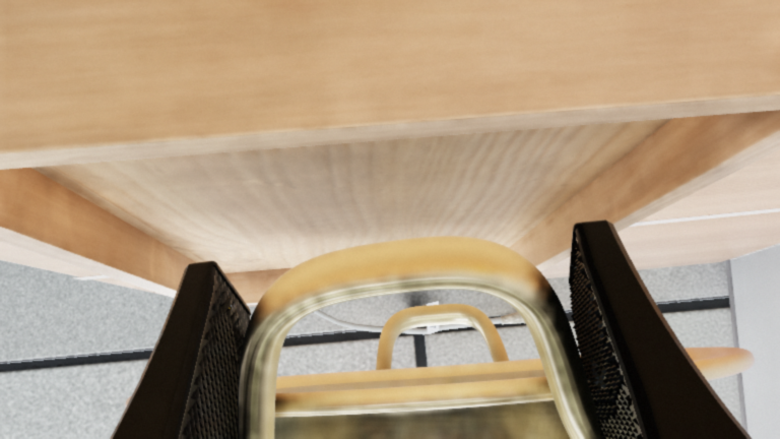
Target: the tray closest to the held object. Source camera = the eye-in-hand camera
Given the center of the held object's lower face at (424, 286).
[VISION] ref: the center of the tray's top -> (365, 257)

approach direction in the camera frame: [-0.09, -0.98, 0.19]
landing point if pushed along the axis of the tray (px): (420, 247)

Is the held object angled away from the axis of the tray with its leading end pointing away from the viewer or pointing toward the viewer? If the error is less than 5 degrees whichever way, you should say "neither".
neither
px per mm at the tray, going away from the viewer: 0.5

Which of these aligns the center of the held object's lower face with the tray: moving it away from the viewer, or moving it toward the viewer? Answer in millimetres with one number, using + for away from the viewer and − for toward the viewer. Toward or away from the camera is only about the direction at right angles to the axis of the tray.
+11.7

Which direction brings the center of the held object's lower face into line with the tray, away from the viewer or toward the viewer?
away

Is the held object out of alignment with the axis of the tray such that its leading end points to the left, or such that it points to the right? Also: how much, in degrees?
1 degree right
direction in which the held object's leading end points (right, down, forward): [-0.08, -0.98, 0.18]
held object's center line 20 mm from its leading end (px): (430, 354)

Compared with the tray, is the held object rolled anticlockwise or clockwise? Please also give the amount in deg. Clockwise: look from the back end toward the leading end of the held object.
7 degrees anticlockwise
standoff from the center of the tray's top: 11.9 mm
